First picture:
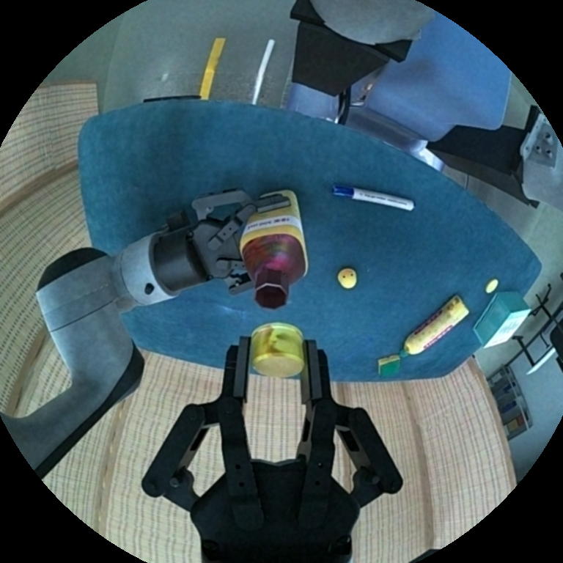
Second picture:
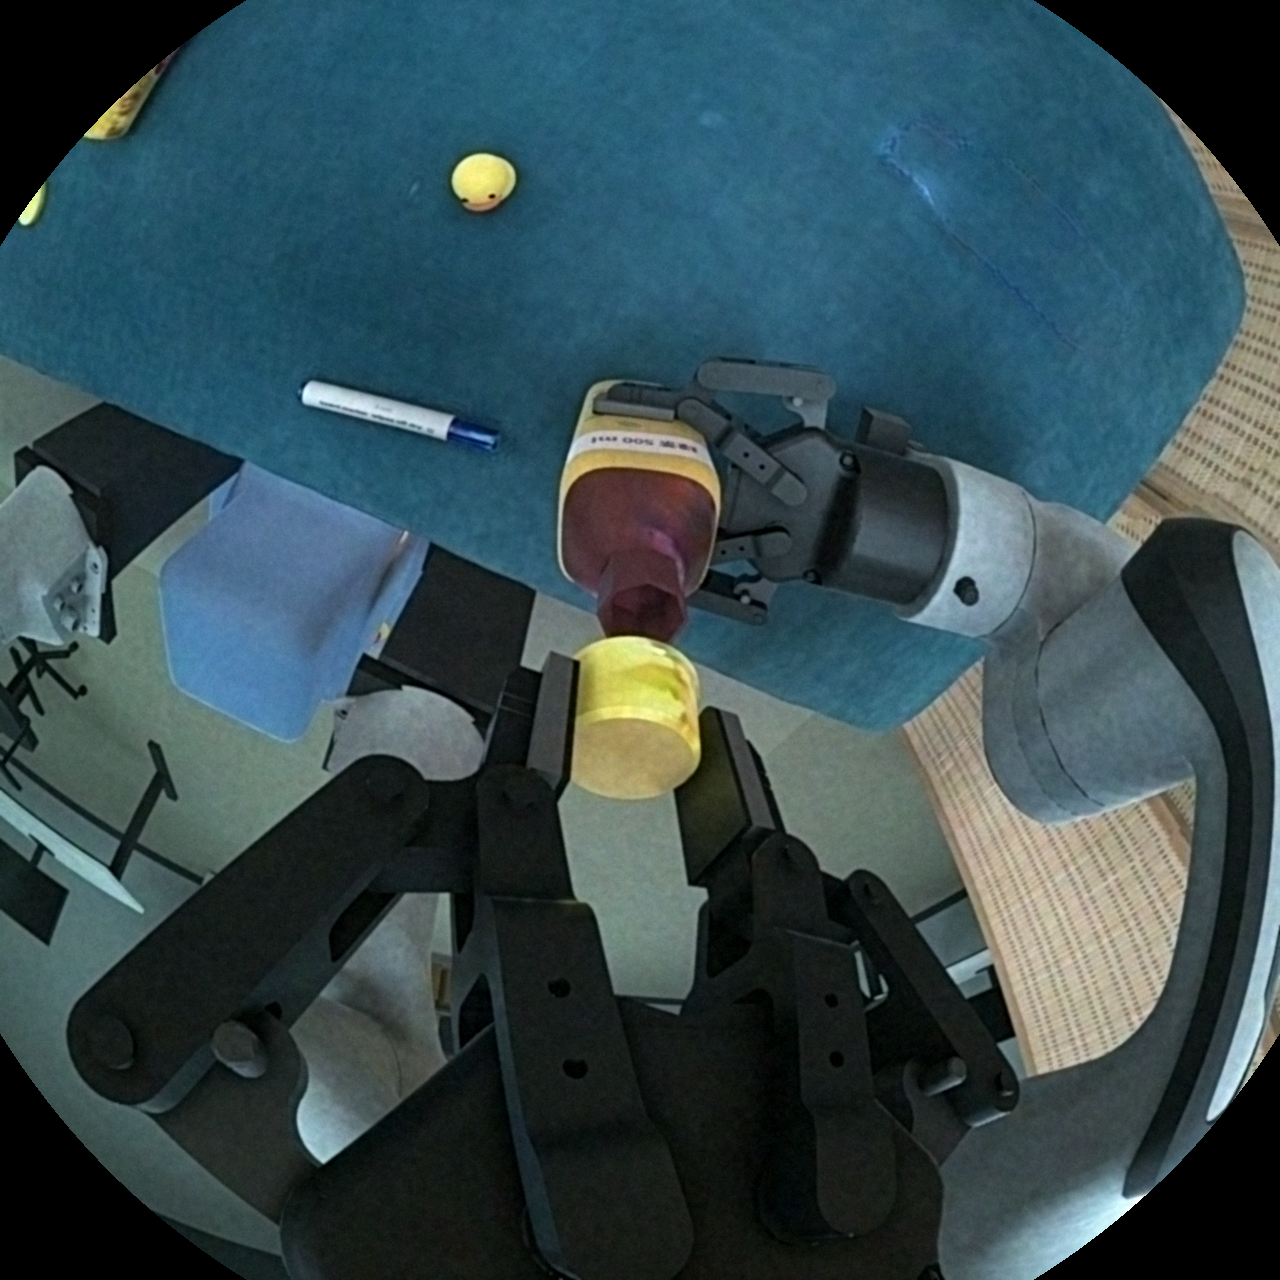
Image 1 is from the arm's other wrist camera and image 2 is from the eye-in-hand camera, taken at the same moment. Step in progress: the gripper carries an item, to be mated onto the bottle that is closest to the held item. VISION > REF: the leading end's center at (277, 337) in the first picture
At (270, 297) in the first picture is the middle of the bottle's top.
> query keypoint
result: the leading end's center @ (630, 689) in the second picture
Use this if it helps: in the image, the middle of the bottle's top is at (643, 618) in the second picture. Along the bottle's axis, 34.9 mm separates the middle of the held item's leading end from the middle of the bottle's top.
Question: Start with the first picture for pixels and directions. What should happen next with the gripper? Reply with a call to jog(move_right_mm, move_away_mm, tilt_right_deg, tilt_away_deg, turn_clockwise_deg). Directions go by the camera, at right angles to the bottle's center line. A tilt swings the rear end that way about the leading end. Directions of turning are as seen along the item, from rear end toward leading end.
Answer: jog(-6.1, -3.4, -2, -1, 0)
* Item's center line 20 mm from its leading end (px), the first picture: (277, 364)
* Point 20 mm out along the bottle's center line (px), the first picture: (269, 316)
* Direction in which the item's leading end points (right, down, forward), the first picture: [-0.02, -0.64, 0.76]
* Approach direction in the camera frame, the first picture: [0.02, -0.62, 0.78]
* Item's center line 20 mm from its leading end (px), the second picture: (628, 753)
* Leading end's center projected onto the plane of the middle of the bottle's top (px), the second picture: (628, 603)
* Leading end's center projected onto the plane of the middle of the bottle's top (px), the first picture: (278, 301)

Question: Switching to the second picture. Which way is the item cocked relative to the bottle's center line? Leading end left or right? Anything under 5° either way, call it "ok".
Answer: ok

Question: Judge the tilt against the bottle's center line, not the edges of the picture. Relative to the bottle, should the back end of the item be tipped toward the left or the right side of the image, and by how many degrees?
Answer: Toward the right side, 2 degrees

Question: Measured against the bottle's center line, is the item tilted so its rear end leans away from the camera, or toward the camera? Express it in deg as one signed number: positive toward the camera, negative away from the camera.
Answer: 2

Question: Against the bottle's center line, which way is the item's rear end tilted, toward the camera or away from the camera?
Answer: Toward
